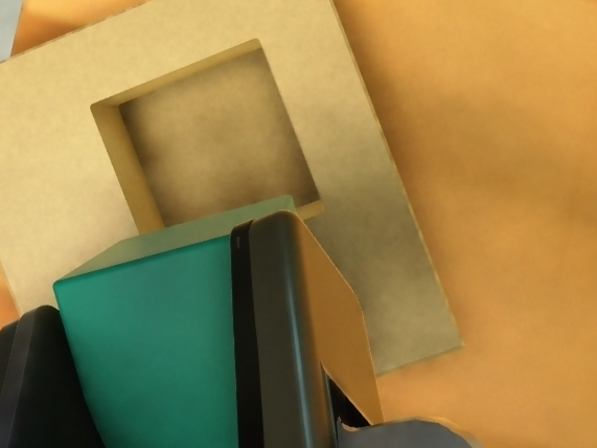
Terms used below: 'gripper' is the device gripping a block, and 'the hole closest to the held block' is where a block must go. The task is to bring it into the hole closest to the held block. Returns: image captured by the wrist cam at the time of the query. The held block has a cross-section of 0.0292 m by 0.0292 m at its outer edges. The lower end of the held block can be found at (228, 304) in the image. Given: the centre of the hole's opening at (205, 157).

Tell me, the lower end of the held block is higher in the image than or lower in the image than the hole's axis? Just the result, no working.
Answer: Lower
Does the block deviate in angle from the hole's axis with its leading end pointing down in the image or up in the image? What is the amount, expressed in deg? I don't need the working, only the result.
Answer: Down, 1°
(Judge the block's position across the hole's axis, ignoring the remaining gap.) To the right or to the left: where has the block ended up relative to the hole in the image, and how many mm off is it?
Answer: To the right, 5.0 mm
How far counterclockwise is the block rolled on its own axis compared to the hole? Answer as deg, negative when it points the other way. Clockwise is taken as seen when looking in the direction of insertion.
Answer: -5
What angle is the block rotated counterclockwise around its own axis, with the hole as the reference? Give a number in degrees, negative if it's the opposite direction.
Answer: -5
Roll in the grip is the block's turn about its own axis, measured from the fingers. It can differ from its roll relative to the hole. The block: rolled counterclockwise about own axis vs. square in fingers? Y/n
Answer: No
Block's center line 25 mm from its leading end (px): (202, 358)
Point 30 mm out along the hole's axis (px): (169, 175)
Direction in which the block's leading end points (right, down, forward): [0.10, -0.04, 0.99]
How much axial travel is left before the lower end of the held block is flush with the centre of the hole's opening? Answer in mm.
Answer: Hard to tell from nearly end-on: roughly 0 to 11 mm. A look from the side would settle it.
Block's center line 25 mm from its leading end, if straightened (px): (204, 361)
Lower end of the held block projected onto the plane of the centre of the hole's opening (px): (234, 290)
